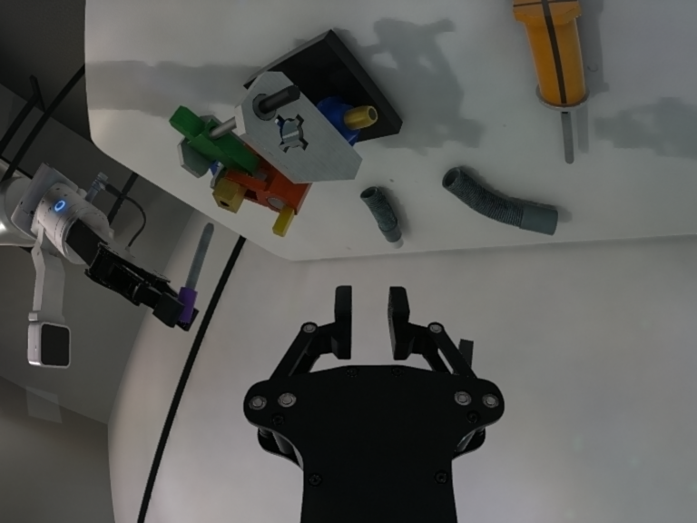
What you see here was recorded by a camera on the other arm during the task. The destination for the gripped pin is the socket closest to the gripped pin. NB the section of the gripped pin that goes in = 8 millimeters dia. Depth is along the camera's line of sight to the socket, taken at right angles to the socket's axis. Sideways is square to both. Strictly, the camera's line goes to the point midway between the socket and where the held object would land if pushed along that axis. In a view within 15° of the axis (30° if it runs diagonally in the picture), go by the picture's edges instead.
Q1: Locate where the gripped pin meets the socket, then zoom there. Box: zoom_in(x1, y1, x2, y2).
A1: zoom_in(160, 170, 260, 270)
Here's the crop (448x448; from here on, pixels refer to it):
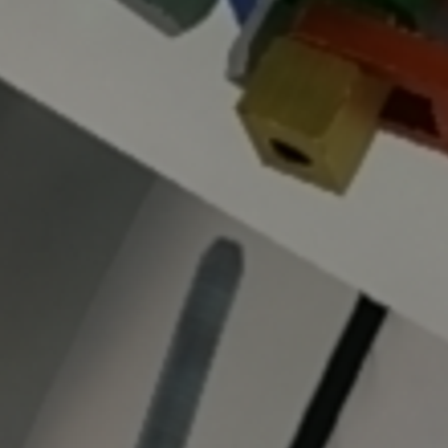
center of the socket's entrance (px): (289, 153)
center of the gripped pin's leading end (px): (230, 242)
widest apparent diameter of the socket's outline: 48 px
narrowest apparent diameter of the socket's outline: 15 px
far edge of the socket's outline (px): (286, 160)
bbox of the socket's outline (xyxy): [268, 140, 311, 166]
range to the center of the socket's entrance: 27.8 cm
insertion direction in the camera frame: [0.33, -0.89, 0.30]
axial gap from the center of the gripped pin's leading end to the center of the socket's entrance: 21.6 mm
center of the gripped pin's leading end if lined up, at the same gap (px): (235, 258)
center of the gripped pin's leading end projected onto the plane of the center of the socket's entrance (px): (286, 134)

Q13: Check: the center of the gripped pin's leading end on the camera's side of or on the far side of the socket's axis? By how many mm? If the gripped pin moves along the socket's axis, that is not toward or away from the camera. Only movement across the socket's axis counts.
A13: Can't tell exactly from this view: probably between 11.0 mm to the camera's side and 1.0 mm to the camera's side. A closer look or another angle would help.

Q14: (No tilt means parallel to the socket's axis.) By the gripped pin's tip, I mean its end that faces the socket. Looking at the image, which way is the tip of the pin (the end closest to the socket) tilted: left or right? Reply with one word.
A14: left

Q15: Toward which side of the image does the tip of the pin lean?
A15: Left
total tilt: 7.3 degrees
